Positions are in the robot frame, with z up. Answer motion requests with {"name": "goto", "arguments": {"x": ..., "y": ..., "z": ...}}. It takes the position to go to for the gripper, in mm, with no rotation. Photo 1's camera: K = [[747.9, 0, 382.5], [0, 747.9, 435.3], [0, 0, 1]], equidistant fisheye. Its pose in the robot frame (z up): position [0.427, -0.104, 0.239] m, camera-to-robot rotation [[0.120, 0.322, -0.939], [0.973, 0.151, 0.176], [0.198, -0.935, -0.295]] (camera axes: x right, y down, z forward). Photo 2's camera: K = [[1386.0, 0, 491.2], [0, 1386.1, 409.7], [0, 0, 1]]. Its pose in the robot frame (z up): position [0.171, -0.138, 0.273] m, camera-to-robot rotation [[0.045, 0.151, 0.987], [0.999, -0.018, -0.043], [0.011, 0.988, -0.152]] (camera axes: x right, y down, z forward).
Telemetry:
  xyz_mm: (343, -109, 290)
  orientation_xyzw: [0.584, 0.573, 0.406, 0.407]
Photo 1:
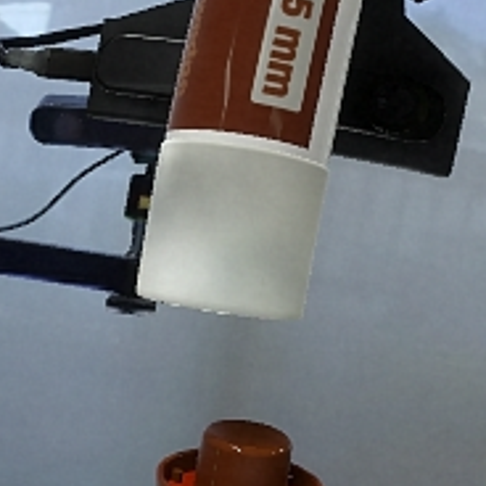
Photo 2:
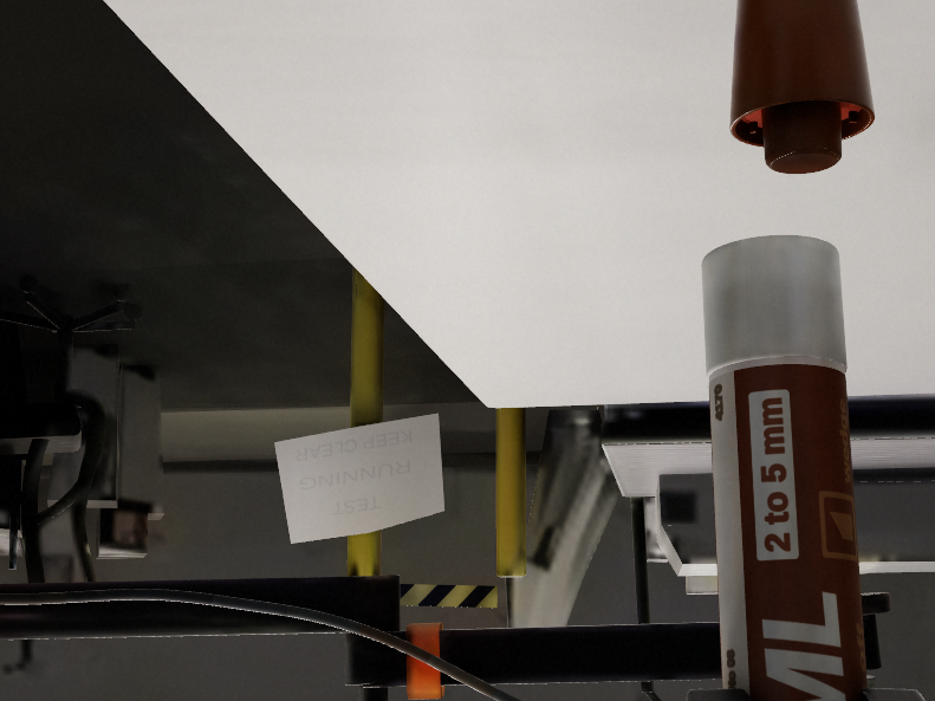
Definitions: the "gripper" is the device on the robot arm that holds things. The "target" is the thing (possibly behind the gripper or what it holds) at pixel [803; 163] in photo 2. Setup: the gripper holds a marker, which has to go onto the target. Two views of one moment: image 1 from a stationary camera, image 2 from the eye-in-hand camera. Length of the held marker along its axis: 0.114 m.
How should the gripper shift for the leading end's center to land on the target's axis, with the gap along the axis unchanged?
{"name": "goto", "arguments": {"x": 344, "y": -104, "z": 290}}
